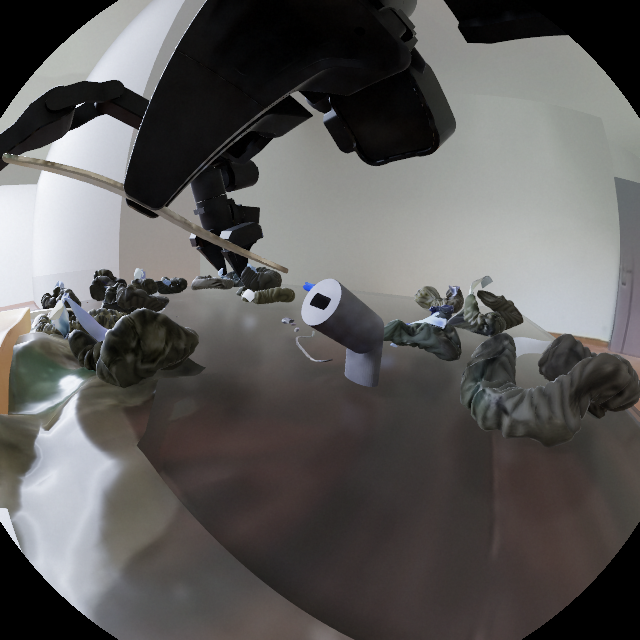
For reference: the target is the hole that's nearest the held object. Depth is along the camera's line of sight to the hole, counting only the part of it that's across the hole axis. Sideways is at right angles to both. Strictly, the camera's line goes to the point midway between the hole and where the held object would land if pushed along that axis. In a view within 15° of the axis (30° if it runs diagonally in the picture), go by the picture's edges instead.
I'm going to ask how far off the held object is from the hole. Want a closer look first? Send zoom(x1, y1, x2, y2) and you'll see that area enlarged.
zoom(180, 200, 340, 360)
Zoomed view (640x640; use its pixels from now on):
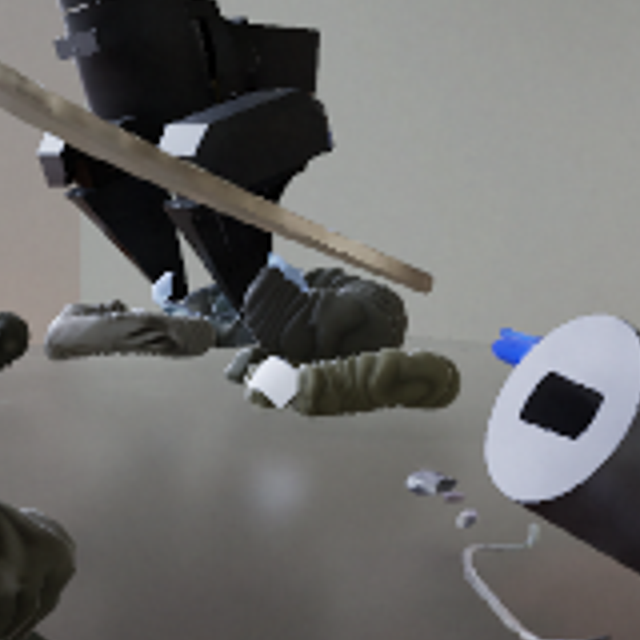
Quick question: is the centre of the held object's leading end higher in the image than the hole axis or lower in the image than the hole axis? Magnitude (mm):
higher, 2 mm
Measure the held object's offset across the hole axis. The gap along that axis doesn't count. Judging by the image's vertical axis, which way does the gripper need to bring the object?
Down
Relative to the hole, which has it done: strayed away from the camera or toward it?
away
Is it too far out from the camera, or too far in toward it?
Too far out from the camera, 6 mm.
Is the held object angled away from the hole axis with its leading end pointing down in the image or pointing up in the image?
up
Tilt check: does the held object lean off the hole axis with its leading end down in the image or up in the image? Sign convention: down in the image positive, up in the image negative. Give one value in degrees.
-8
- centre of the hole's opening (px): [561, 405]
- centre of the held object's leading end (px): [432, 287]
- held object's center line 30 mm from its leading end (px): [76, 121]
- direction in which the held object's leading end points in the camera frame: [0.72, 0.28, 0.64]
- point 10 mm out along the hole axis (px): [473, 343]
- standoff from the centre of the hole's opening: 13 mm
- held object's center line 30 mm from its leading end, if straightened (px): [108, 63]
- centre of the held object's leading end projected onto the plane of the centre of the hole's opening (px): [540, 364]
